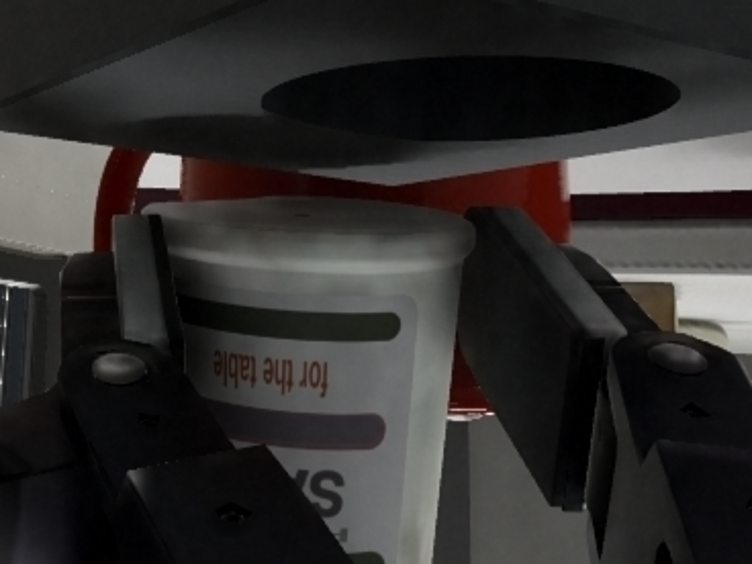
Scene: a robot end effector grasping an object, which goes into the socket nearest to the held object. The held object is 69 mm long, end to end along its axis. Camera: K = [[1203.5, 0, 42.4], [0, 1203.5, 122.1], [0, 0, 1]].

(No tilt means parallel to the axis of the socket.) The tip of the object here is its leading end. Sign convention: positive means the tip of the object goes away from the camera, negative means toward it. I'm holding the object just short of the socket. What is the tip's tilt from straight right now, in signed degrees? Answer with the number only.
-15

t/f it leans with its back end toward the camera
false

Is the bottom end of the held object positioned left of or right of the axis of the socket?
Left

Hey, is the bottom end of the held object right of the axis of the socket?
No

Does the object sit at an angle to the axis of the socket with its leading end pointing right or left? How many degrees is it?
2° right

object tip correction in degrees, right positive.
-2

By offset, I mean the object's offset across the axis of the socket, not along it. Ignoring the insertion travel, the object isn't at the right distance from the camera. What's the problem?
It's too far from the camera.

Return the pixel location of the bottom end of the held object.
(303, 209)

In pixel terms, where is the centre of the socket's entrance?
(459, 105)

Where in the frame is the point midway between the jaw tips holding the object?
(300, 277)

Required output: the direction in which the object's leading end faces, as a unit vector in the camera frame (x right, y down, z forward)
[0.02, -1.00, -0.06]

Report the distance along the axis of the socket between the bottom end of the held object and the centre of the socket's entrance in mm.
9 mm

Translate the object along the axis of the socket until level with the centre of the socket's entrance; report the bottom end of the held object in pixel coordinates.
(304, 143)

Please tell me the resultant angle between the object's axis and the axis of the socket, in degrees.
15
